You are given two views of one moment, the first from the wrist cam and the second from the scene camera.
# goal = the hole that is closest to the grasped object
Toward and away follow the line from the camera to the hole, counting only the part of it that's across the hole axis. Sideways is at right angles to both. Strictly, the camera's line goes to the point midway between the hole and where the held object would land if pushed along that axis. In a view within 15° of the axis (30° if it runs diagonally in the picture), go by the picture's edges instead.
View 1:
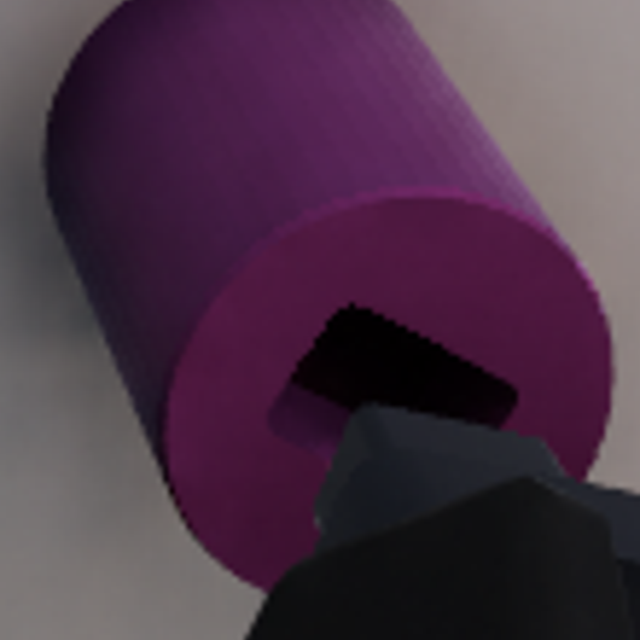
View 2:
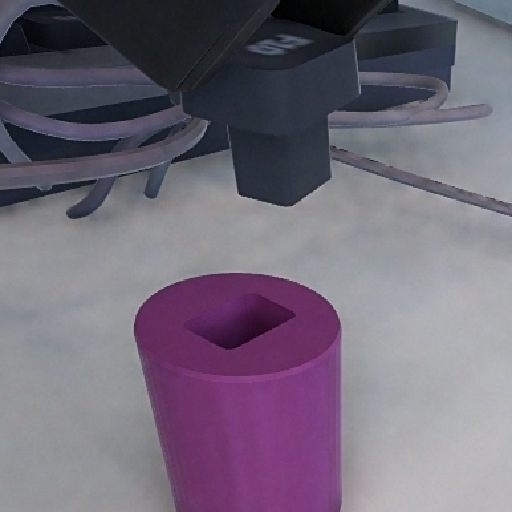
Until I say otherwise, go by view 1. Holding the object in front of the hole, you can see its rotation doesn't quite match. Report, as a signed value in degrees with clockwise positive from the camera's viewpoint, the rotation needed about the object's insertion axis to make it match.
+13 degrees
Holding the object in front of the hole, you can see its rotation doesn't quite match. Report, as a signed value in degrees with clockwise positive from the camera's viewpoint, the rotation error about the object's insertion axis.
-13 degrees
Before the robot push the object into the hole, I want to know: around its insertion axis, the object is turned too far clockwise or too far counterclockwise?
Too far counterclockwise
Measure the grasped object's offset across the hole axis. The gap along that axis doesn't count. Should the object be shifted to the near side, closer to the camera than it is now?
No
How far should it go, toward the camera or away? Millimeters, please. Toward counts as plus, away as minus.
-5.5 mm
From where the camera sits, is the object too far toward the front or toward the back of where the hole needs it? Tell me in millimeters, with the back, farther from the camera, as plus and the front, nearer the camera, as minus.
-5.5 mm
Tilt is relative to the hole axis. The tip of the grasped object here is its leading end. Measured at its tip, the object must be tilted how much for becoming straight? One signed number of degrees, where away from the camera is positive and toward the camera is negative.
+3°
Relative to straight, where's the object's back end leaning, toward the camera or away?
It's leaning away from the camera.
